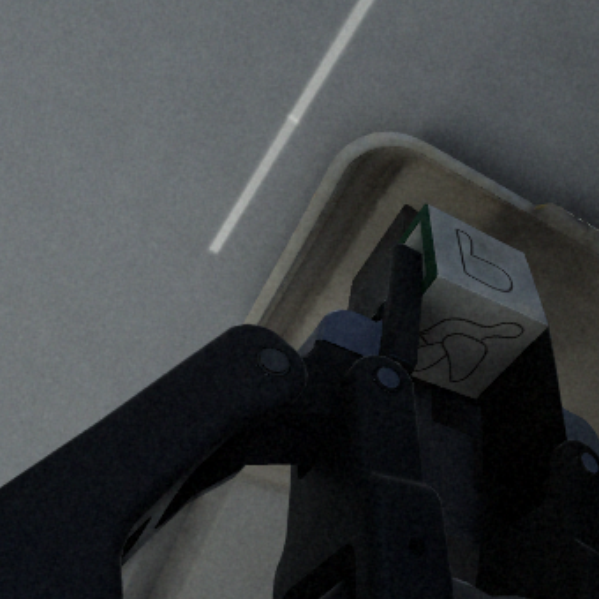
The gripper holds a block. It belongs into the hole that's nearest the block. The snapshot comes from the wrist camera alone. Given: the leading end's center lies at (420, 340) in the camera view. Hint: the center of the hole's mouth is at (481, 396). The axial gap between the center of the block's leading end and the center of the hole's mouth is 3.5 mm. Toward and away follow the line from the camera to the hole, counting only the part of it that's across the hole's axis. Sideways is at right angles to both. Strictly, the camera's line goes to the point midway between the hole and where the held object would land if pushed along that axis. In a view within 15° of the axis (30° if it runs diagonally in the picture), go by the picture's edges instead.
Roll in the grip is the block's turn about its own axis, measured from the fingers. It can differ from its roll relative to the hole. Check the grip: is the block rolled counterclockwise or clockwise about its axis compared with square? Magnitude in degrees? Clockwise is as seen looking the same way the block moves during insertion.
4° counterclockwise
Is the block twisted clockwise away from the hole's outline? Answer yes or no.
No
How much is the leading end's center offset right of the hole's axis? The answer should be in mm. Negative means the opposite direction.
-22
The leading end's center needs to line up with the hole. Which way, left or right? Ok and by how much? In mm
22 mm right
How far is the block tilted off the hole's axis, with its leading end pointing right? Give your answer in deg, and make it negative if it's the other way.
1
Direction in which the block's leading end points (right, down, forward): [-0.54, 0.67, 0.52]
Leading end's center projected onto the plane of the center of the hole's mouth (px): (414, 348)
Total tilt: 1°
